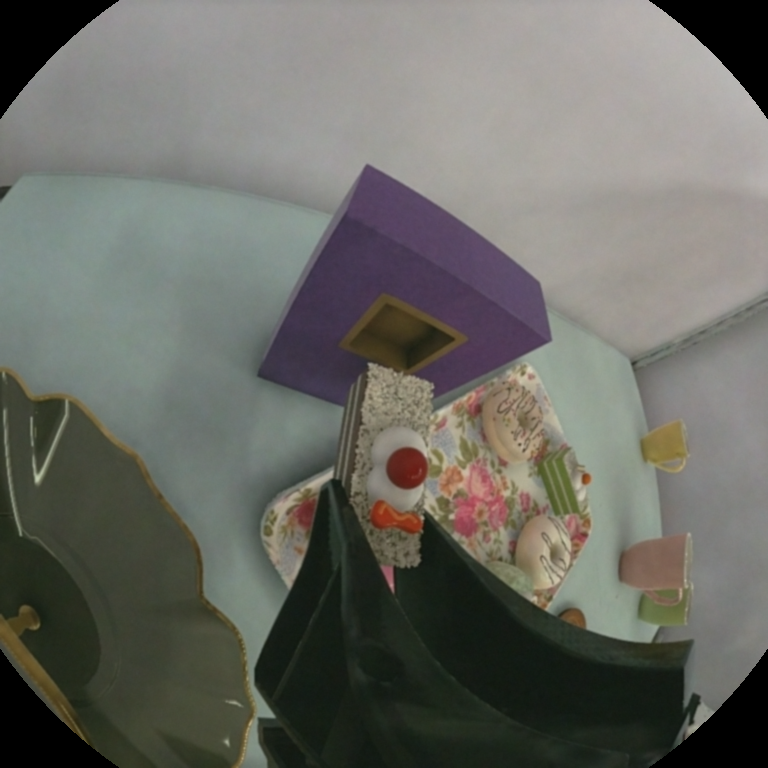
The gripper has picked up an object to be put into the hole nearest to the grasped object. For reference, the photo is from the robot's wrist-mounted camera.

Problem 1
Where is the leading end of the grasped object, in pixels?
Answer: [387, 385]

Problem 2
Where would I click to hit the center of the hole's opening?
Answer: [399, 341]

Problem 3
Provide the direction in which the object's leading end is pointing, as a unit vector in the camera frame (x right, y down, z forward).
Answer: [0.10, -0.88, 0.46]

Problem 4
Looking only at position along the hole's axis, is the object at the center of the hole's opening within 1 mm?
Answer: no

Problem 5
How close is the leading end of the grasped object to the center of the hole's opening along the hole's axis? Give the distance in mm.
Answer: 14 mm

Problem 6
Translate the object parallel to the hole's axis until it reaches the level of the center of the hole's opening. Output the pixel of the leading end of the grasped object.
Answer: [391, 357]

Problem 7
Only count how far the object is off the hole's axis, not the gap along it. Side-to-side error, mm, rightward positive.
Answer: -2 mm

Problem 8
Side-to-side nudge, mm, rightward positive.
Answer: 2 mm

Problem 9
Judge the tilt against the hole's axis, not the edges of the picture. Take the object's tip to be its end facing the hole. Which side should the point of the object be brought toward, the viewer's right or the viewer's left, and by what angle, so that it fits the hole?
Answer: The viewer's right, 2°

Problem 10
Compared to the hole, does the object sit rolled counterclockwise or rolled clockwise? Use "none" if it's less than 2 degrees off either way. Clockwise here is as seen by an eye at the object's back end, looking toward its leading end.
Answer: counterclockwise

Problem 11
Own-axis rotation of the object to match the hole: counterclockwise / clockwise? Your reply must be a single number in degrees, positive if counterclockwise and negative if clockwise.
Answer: -7

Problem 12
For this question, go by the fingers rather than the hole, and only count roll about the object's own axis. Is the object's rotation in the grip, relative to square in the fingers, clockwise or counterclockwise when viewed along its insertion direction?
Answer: Counterclockwise

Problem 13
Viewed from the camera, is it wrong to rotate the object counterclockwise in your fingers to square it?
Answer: Yes

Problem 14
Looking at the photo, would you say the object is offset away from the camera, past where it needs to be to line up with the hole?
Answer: Yes
